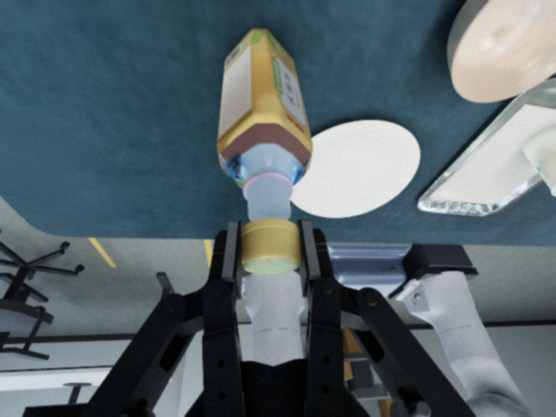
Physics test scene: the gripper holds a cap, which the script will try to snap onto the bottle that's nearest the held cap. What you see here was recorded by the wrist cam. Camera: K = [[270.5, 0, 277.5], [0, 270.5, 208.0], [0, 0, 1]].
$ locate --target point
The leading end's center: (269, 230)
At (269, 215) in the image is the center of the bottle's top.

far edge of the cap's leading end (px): (270, 241)
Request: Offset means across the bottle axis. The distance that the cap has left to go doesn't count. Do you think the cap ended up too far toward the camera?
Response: Yes
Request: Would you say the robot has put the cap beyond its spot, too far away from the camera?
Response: No
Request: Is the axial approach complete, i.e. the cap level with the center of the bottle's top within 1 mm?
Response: no
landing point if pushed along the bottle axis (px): (268, 206)
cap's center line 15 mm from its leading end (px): (270, 256)
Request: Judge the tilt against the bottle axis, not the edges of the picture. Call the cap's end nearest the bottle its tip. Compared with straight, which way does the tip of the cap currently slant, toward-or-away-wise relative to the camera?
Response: Toward the camera
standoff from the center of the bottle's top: 17.7 mm
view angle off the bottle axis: 54°
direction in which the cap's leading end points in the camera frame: [-0.05, -0.87, 0.50]
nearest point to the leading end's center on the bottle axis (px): (270, 239)
